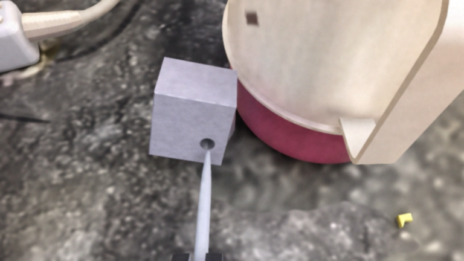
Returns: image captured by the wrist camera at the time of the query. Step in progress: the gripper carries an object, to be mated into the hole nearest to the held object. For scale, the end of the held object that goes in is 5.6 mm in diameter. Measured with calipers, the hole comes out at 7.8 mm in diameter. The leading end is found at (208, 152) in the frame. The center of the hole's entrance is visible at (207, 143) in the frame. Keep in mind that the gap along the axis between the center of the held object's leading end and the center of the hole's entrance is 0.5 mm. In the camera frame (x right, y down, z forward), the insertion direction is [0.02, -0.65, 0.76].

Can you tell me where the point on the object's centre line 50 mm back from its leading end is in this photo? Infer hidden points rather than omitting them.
(202, 231)
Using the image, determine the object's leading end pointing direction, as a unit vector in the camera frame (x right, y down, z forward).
[0.00, -0.68, 0.73]
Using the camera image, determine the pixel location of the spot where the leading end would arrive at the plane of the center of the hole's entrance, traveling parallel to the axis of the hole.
(208, 151)
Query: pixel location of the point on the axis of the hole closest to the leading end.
(207, 144)
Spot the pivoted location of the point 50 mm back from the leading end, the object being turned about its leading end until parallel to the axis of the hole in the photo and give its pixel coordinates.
(200, 229)
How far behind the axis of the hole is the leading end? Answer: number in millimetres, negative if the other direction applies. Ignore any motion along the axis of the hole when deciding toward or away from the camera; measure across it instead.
5.9
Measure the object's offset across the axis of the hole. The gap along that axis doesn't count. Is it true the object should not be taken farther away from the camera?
Yes
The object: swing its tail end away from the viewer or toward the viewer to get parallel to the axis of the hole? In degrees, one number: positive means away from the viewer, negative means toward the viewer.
-2
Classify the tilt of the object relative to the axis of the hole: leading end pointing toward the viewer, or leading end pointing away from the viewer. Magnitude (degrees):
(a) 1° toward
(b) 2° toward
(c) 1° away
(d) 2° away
b
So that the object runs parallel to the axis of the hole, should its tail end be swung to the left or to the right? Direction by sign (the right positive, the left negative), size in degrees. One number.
-1
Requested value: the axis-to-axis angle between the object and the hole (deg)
2°
